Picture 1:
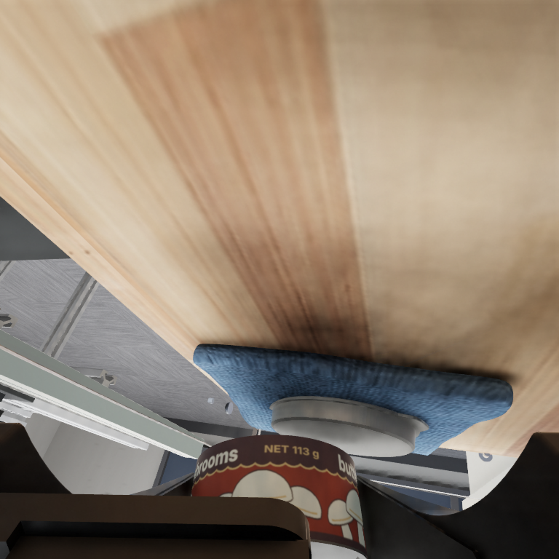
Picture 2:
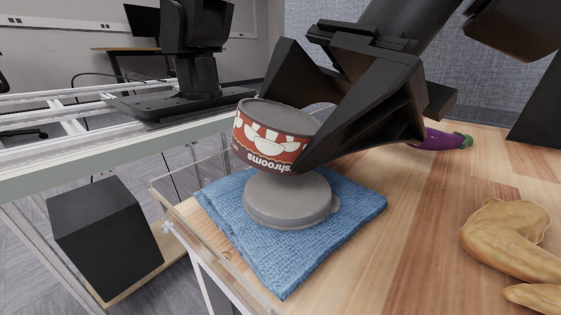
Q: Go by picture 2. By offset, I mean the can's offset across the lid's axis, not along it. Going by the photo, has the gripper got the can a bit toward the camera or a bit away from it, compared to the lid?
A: A bit away from the camera, 23.1 mm.
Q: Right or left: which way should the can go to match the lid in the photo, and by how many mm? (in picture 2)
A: Right, 11.4 mm
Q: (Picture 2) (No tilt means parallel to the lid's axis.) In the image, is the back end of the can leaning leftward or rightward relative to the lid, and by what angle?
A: Rightward, 17°
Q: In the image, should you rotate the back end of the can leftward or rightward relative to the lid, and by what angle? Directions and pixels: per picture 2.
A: Leftward, 17°
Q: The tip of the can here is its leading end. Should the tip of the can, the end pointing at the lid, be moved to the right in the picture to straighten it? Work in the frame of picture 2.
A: Yes
